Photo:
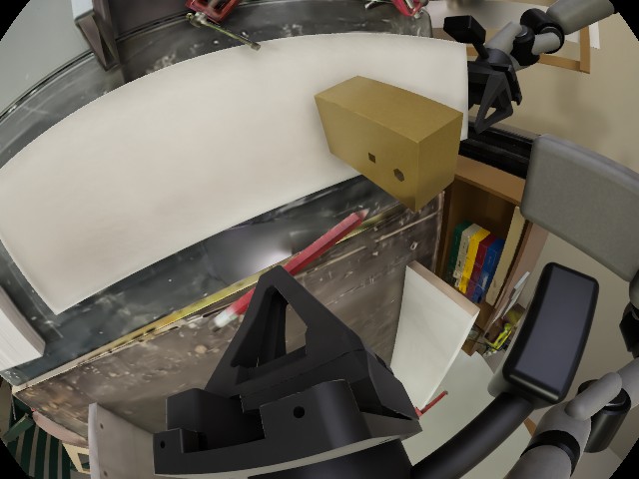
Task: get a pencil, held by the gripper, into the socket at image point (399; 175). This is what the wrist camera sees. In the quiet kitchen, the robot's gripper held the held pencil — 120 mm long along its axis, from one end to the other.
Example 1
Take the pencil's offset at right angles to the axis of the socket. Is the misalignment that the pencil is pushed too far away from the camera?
Yes
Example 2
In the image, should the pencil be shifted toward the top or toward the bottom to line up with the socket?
Toward the top
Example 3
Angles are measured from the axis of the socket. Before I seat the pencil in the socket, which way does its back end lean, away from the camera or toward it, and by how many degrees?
Away from the camera, by 7 degrees.
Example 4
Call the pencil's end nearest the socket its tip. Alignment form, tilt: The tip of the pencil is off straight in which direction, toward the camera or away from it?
The tip is off straight by 7° toward the camera.
